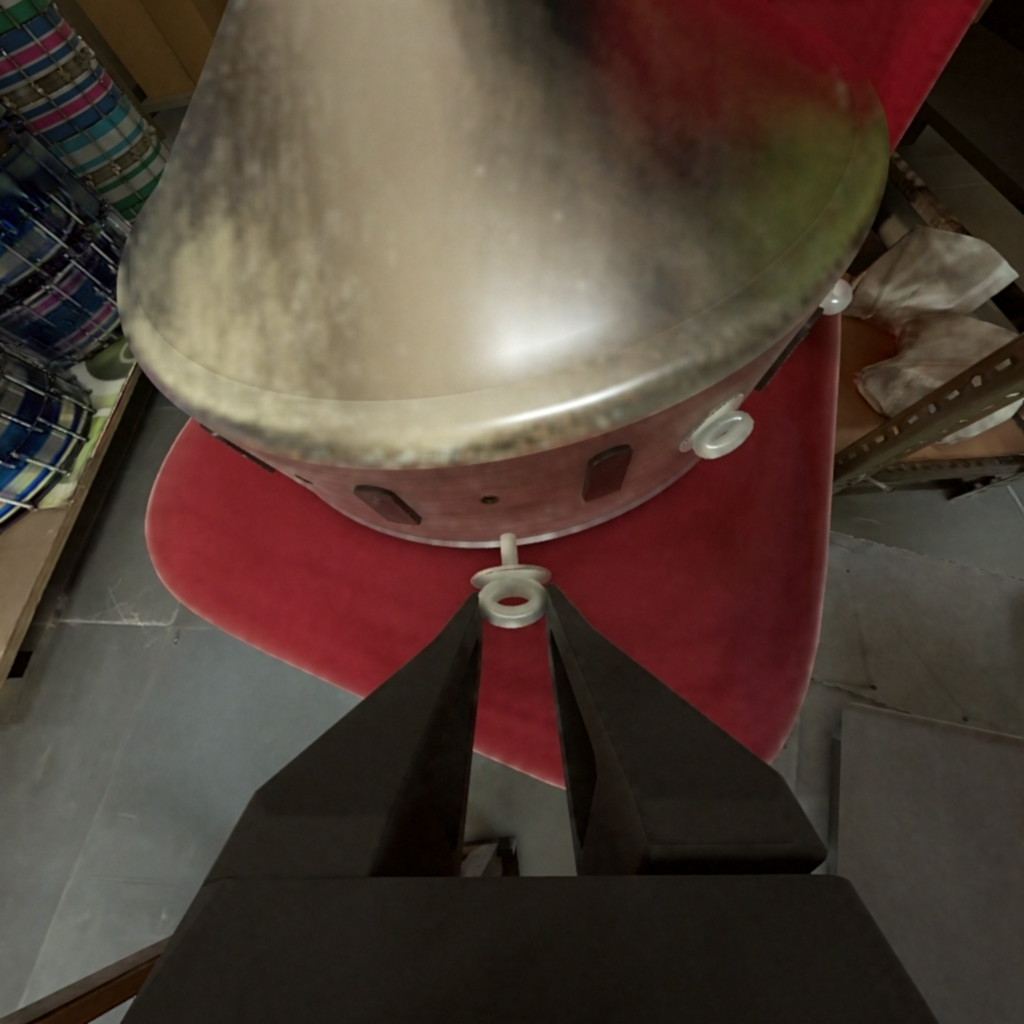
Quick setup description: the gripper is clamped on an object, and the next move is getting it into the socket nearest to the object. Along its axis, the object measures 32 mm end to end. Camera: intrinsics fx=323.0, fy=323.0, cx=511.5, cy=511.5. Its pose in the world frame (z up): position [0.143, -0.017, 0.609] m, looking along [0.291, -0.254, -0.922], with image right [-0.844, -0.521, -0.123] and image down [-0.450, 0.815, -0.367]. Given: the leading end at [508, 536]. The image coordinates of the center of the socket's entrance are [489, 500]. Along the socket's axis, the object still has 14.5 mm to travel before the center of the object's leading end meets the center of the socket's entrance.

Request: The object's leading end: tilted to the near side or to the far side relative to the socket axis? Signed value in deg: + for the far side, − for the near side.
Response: 5
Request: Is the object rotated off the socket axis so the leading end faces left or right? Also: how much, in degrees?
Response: 0 degrees
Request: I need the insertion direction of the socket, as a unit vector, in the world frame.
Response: [0.58, -0.81, 0.00]
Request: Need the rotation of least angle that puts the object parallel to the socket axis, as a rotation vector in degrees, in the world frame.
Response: [-4, -3, -1]
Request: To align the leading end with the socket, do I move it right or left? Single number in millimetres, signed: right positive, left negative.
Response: -6.0
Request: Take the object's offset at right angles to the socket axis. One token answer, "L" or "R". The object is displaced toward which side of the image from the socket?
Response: R
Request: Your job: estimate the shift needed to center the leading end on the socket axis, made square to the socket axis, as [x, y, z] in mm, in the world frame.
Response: [4.8, 3.5, 1.0]
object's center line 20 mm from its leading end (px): [512, 591]
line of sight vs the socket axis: 66 degrees
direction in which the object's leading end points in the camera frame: [-0.08, -0.89, 0.45]
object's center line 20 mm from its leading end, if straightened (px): [511, 592]
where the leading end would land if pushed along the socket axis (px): [505, 499]
